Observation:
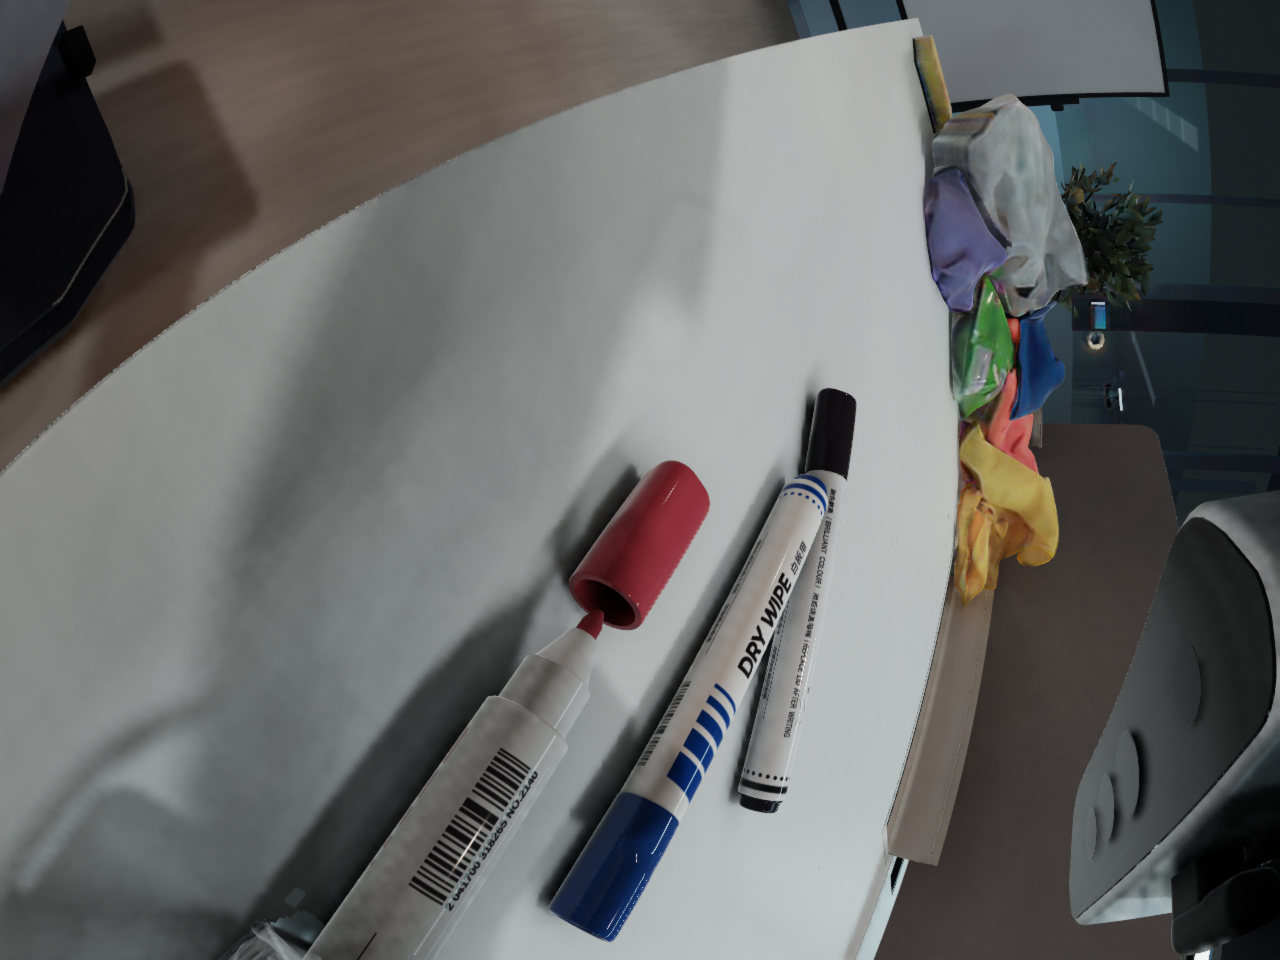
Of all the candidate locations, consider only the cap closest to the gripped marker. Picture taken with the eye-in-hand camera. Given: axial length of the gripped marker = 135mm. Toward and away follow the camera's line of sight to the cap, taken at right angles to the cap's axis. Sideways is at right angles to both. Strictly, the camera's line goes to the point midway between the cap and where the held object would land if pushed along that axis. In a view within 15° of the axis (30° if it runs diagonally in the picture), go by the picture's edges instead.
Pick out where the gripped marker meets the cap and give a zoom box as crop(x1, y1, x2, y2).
crop(430, 520, 700, 790)
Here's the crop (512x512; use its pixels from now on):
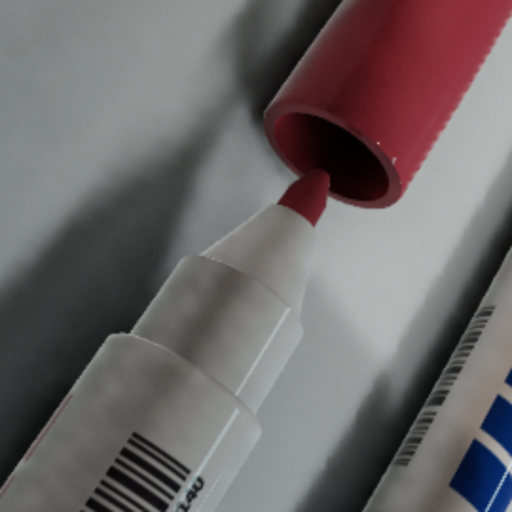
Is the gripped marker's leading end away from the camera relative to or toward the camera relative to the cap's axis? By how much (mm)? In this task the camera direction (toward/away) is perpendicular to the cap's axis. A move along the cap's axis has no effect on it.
3 mm toward
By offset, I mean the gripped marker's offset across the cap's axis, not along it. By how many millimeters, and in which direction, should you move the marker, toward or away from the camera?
3 mm away from the camera
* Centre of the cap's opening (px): (330, 158)
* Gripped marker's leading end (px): (323, 171)
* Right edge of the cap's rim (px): (386, 194)
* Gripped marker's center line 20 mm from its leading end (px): (206, 351)
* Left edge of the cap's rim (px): (275, 121)
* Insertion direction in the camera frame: [0.46, -0.63, 0.63]
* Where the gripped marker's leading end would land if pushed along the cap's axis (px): (339, 148)
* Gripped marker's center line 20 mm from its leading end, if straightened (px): (204, 349)
